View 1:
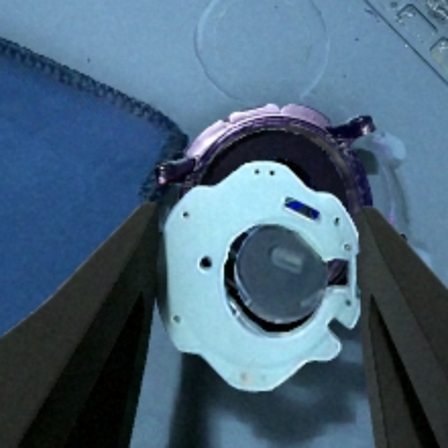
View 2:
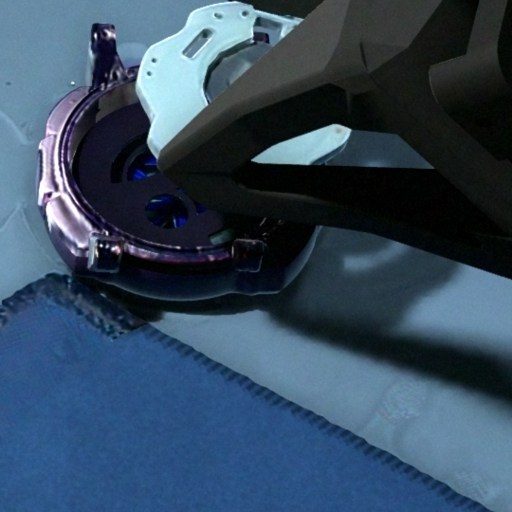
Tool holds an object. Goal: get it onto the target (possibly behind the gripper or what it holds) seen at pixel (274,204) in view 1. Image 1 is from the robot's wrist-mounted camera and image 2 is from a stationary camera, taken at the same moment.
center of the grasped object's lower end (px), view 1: [259, 267]
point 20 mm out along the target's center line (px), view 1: [286, 204]
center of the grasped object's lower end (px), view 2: [244, 105]
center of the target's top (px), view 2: [173, 177]
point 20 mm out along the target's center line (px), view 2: [183, 108]
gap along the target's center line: 33 mm
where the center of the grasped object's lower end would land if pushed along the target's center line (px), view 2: [224, 220]
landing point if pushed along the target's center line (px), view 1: [244, 253]

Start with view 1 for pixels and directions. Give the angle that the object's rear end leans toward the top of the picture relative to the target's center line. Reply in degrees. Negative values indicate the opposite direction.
-2

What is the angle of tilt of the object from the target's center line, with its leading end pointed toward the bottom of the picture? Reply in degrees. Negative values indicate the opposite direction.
-2

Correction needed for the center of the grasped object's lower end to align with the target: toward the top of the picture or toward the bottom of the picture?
up

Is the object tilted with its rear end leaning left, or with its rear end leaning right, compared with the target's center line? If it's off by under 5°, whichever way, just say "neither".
left

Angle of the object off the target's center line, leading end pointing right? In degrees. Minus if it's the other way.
+9
